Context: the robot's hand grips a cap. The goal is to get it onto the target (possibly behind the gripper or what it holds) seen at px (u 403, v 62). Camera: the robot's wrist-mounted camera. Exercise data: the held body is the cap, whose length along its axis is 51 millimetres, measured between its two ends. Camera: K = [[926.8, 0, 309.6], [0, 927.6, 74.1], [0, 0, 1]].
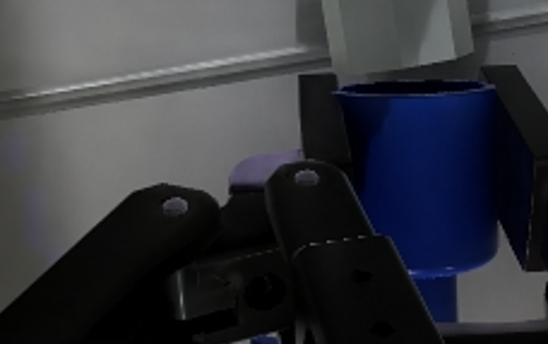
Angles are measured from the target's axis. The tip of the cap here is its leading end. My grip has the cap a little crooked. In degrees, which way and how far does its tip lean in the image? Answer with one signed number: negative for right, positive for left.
-7°

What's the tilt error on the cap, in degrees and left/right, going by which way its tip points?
7° right

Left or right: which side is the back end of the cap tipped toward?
Left

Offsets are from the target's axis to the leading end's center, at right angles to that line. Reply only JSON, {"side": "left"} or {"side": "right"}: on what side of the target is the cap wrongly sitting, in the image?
{"side": "right"}

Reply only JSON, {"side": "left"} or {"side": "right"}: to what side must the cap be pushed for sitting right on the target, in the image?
{"side": "left"}

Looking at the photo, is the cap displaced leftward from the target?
No
